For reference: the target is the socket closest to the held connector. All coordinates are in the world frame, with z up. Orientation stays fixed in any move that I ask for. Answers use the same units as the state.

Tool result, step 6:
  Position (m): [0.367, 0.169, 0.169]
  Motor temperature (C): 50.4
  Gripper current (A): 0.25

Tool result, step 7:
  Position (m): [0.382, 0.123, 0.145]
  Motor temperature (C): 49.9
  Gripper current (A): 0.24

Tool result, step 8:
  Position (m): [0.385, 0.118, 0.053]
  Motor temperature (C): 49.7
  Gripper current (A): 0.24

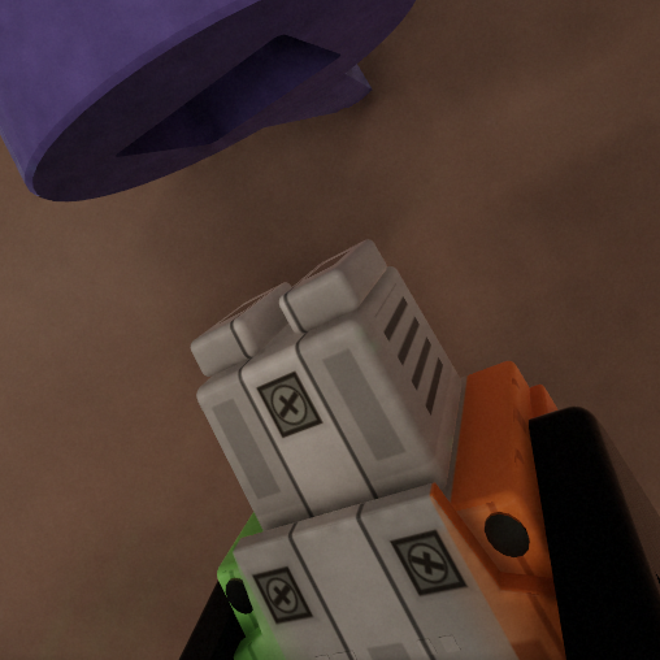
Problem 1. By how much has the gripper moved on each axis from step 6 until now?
[0.018, -0.051, -0.116]
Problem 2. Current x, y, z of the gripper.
[0.385, 0.118, 0.053]
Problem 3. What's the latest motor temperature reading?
49.7 C
